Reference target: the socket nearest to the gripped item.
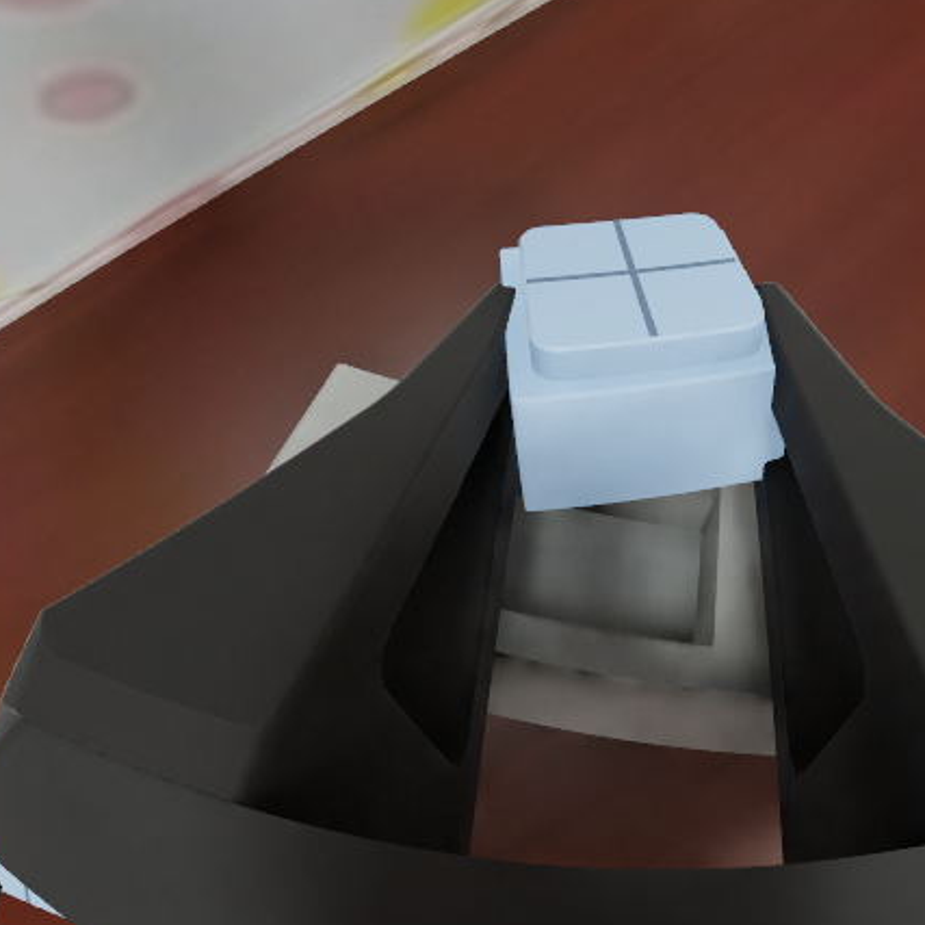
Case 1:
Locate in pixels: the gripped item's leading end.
[633, 413]

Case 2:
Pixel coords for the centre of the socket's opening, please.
[607, 539]

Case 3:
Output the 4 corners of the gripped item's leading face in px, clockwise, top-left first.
[510, 353], [716, 331], [781, 476], [525, 512]

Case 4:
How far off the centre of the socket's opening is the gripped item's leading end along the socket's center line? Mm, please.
21 mm

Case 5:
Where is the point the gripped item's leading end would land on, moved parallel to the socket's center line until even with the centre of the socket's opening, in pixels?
[610, 505]

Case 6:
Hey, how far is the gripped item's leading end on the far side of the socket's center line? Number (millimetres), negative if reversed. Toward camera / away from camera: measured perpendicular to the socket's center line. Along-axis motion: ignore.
7

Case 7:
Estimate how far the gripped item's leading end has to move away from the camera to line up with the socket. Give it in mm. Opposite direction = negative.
-7

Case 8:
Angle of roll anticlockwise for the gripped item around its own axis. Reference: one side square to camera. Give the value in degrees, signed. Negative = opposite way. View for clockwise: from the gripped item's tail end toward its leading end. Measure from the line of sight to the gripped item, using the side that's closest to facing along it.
10

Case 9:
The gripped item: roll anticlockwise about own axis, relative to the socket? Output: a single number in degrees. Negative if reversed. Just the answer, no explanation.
17

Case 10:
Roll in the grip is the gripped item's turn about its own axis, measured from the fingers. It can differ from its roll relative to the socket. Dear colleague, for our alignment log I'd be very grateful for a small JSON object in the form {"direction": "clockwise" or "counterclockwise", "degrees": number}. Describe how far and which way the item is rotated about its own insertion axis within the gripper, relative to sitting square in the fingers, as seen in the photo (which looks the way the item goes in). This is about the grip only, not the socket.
{"direction": "counterclockwise", "degrees": 12}

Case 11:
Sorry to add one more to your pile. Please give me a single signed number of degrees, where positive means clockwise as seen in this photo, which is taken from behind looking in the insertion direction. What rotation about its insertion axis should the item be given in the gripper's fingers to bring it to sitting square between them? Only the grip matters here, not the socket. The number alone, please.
12

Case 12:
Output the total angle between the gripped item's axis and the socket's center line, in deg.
10°

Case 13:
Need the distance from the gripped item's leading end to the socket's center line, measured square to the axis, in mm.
7 mm
